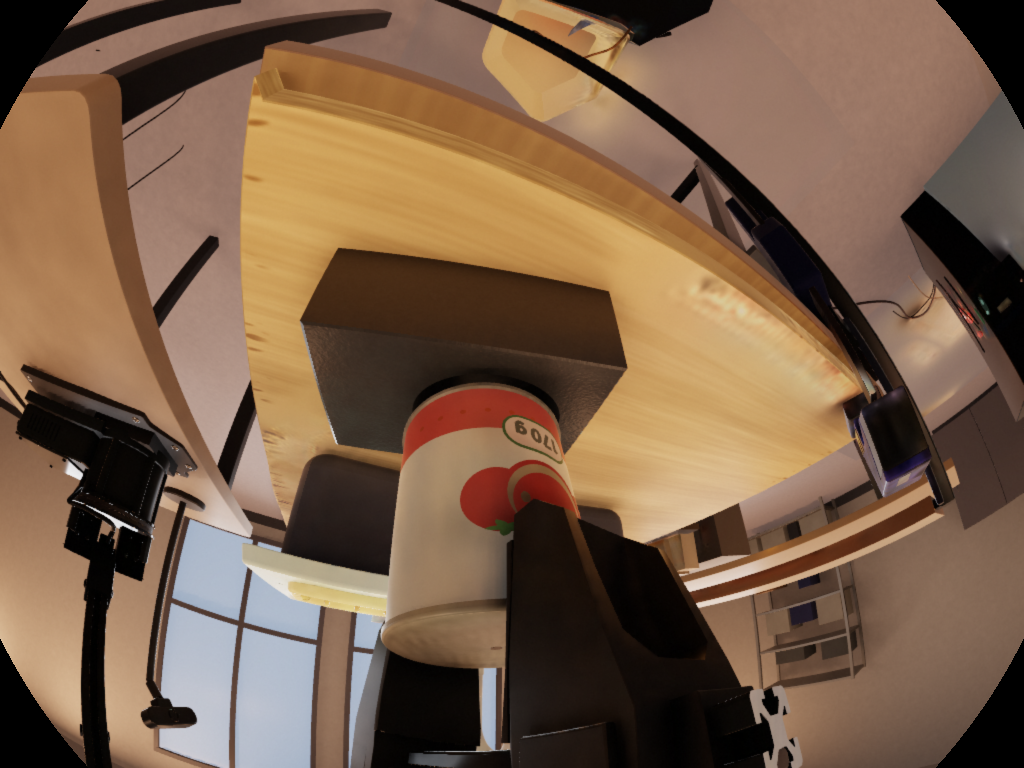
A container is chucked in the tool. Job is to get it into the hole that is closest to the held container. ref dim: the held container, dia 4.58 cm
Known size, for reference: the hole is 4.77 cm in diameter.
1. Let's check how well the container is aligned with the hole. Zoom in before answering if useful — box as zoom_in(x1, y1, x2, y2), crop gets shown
zoom_in(190, 198, 760, 768)
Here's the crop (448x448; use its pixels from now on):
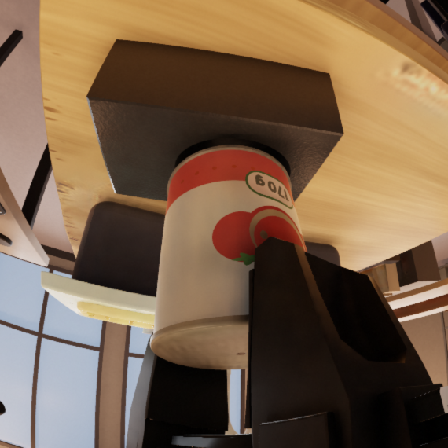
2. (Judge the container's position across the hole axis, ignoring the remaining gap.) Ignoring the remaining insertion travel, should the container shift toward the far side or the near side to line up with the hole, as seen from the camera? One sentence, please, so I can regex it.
It should shift toward the far side.
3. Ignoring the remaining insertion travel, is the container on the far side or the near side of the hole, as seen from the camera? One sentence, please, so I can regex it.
It is on the near side.
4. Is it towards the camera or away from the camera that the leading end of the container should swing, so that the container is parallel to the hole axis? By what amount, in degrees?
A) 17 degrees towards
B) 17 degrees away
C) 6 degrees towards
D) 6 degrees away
A
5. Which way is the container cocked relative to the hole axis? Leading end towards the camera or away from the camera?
away
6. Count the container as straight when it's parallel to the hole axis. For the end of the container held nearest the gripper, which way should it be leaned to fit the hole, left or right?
left
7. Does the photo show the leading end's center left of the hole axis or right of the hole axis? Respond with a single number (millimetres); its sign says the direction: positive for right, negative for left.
-0.8
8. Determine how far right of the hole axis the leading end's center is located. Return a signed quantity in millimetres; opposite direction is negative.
-0.8
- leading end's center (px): (229, 193)
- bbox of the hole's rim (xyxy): [174, 138, 290, 200]
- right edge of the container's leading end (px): (289, 193)
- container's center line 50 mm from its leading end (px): (238, 323)
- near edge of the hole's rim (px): (234, 138)
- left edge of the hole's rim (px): (175, 170)
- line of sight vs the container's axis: 46 degrees
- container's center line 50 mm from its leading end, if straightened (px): (223, 333)
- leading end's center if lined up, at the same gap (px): (231, 202)
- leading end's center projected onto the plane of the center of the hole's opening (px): (230, 164)
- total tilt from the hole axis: 17 degrees
